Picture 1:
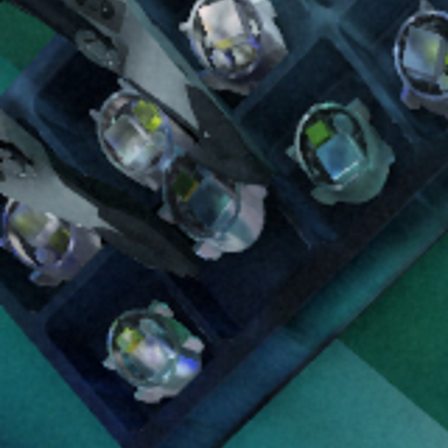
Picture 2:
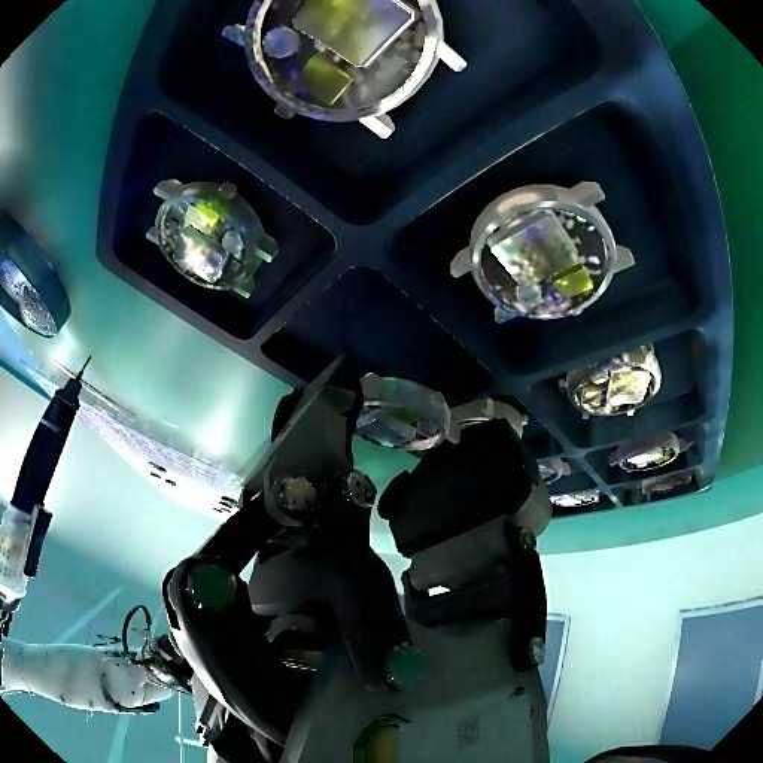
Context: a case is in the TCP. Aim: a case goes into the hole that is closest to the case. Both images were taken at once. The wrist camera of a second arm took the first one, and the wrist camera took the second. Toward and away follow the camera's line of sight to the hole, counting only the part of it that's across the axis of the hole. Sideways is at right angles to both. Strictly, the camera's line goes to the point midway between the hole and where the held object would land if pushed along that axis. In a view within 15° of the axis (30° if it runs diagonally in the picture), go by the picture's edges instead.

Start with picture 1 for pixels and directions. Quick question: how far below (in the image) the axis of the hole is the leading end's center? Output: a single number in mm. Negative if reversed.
-13.8
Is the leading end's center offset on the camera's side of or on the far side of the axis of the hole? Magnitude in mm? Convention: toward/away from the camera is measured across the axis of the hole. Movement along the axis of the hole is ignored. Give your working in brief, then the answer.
Picture 1: leading end at (228, 210), hole at (224, 243)
Picture 2: leading end at (398, 404), hole at (371, 365)
Let g be the gap along the axis, d the offset away from picture 1's camera, and s the offset downward in picture 1
s ≈ -13.8 mm
In picture 1 it looks 1.9 mm out along the axis: 0.8 g + 0.6 d + 0.01 s = 1.9
In picture 2 it looks 10.7 mm out along the axis: 0.83 g - 0.55 d - 0.1 s = 10.7
Solving: g = 7.2 mm, d = -6.1 mm
Answer: camera's side, 6.1 mm
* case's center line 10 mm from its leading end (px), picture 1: (200, 193)
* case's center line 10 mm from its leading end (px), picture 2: (392, 430)
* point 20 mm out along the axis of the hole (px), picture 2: (357, 417)
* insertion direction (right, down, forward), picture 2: [0.20, -0.83, 0.53]
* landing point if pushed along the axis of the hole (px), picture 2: (401, 387)
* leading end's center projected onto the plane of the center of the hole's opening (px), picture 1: (247, 221)
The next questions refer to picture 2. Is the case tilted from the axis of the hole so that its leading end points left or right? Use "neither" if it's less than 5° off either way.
neither
